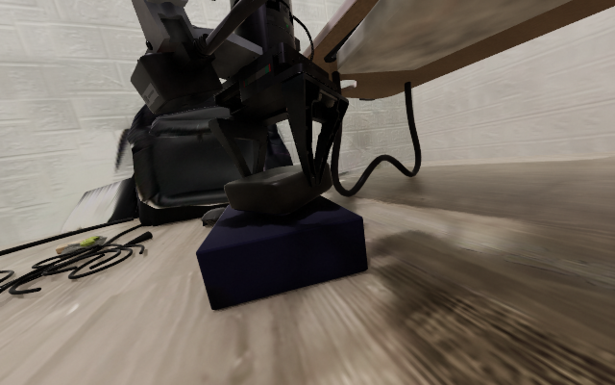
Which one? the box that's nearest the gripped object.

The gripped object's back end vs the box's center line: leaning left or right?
left
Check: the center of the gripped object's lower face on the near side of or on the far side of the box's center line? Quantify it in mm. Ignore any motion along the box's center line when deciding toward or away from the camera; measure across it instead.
Unclear from this view: probably between 18.0 mm to the near side and 2.0 mm to the far side. I'd look again from closer, or from another side.
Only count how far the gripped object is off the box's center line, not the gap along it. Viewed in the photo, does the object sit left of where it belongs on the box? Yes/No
No
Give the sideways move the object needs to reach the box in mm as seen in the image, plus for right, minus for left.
-12.6 mm
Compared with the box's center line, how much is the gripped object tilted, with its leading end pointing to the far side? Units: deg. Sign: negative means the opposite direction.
4
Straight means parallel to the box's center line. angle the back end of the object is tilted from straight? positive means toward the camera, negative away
+4°
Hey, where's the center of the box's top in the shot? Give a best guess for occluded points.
(273,208)
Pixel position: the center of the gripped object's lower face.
(283,198)
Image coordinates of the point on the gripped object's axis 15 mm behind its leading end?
(280,185)
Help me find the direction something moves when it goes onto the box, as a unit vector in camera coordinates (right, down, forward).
[0.15, 0.97, 0.18]
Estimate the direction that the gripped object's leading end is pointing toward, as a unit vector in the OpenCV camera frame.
[0.20, 0.94, 0.26]
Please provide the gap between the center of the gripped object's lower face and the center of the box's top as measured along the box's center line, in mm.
11.5
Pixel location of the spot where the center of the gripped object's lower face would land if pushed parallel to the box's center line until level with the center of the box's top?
(285,209)
